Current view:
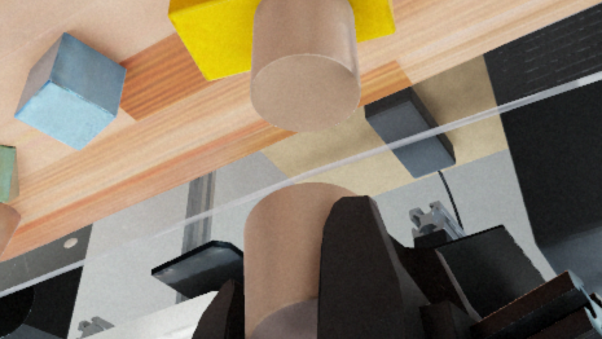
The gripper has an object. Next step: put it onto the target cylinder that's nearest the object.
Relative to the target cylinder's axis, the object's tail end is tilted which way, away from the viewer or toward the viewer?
toward
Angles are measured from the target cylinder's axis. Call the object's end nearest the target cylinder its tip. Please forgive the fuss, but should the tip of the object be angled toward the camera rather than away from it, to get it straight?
Yes
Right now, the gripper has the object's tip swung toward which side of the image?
Left
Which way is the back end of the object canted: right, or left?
It's canted right.
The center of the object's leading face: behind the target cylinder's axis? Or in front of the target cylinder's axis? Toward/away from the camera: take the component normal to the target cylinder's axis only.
behind
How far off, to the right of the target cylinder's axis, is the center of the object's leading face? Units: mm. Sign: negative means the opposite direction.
+0.1
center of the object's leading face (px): (308, 229)
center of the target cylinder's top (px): (305, 96)
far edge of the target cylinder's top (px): (306, 133)
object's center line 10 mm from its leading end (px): (313, 263)
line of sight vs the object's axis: 46°
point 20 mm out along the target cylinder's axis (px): (306, 156)
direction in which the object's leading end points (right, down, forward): [-0.05, -0.62, 0.78]
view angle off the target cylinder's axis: 45°
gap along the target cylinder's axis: 38.4 mm
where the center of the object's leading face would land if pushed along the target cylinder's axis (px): (305, 104)
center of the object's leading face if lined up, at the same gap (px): (308, 221)
